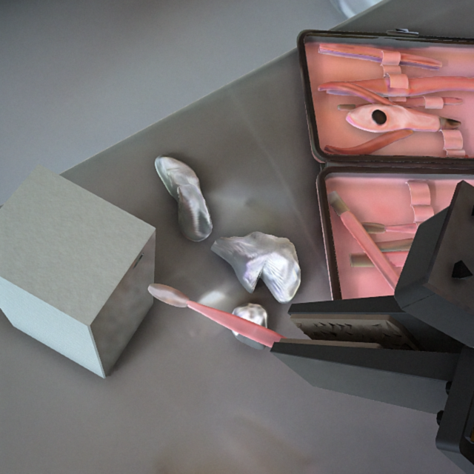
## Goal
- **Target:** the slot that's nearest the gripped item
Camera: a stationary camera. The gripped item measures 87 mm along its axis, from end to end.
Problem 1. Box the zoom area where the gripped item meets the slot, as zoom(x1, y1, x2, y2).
zoom(120, 230, 230, 340)
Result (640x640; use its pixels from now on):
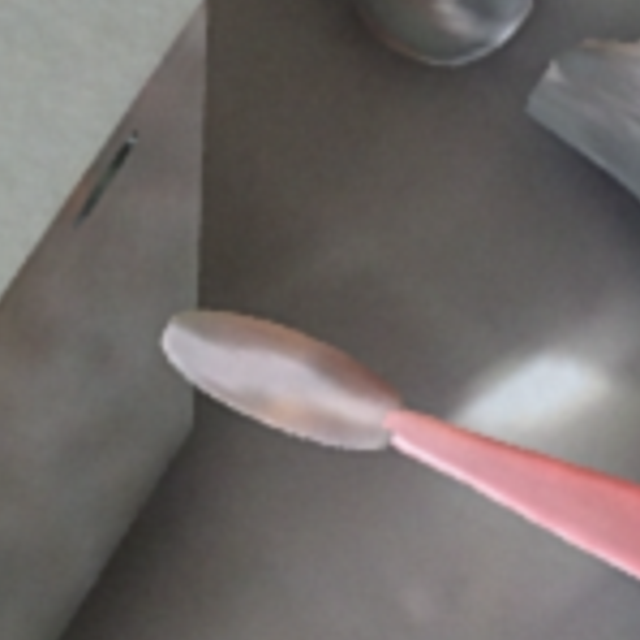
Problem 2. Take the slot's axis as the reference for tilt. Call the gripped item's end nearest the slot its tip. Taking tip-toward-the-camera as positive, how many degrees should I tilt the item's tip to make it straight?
-3 degrees
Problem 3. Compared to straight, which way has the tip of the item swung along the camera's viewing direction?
Toward the camera
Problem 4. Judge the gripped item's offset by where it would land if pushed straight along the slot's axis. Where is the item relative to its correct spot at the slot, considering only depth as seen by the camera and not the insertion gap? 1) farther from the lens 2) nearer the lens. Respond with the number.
1
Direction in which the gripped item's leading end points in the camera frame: [-0.92, -0.38, 0.01]
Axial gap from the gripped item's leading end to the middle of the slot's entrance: 7.4 mm
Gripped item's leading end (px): [167, 329]
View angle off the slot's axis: 78°
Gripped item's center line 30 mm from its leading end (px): [587, 506]
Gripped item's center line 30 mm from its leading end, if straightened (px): [564, 553]
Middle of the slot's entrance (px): [106, 180]
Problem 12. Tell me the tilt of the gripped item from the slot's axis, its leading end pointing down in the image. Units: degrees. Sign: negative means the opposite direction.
6
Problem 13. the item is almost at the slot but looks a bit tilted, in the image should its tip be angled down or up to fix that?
its tip should be angled up.
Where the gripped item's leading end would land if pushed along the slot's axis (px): [71, 276]
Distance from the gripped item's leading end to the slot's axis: 8.5 mm
